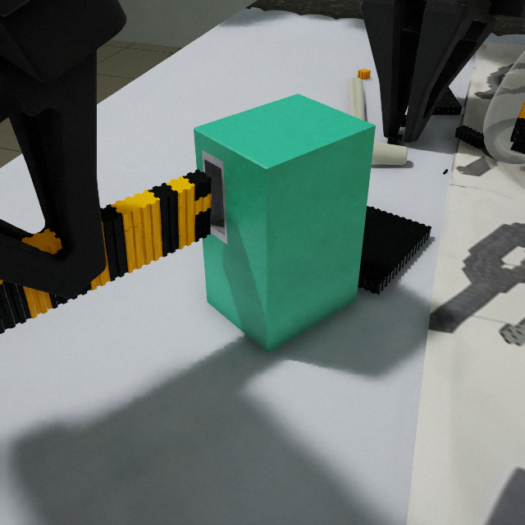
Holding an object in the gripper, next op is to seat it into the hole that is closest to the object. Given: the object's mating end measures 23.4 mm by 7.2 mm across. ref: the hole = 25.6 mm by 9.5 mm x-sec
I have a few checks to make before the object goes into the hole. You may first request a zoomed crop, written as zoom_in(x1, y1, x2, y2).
zoom_in(0, 0, 310, 310)
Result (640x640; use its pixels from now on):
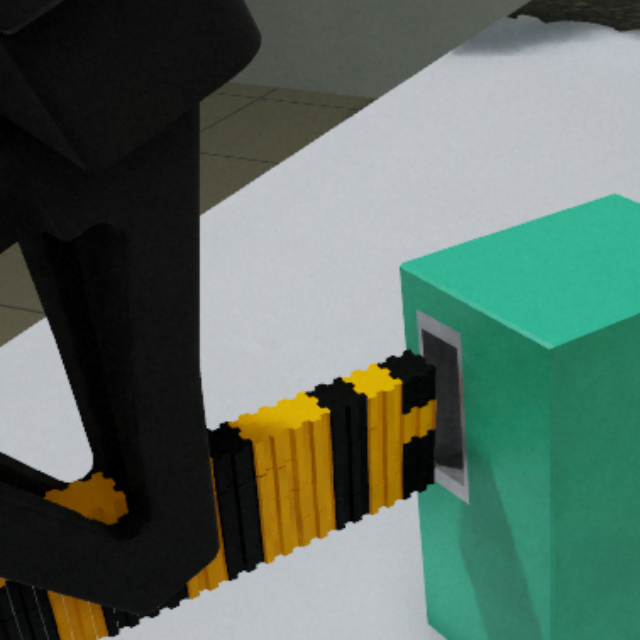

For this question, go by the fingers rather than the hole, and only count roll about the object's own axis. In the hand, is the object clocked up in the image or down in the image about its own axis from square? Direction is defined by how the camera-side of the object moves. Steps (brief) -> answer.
Across its leading end, its midline runs from [423, 472] to [425, 358]
Square in the fingers, that would run from [429, 477] to [419, 353]
So it's rolled about 8° down in the image
So: down

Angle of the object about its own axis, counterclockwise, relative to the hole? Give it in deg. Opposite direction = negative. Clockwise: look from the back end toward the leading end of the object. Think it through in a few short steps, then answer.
Across its leading end, its midline runs from [423, 472] to [425, 358]
Matched to the hole, that would run from [429, 477] to [419, 353]
So it's rolled about 9° clockwise
So: -9

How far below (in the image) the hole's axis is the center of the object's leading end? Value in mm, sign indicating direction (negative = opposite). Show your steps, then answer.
Leading end at [424, 417], hole at [443, 409]
Gap along the axis ≈ 3.8 mm
Pushed straight in, it lands at [443, 409]
Its miss has a component of 0.6 px down in the image
Scale that way ≈ 6.24 px/mm
Offset = 0.6 / 6.24 = 0.1 mm
So: 0.1

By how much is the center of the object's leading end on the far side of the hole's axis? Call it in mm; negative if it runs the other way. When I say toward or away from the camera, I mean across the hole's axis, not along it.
-0.1

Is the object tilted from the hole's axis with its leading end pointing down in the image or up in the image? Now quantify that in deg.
up, 1°

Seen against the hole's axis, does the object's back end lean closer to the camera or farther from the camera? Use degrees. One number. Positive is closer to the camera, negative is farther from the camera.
0
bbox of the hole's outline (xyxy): [421, 327, 464, 487]
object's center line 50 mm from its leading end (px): [134, 542]
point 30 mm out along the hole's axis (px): [281, 475]
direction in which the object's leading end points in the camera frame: [0.76, -0.40, 0.51]
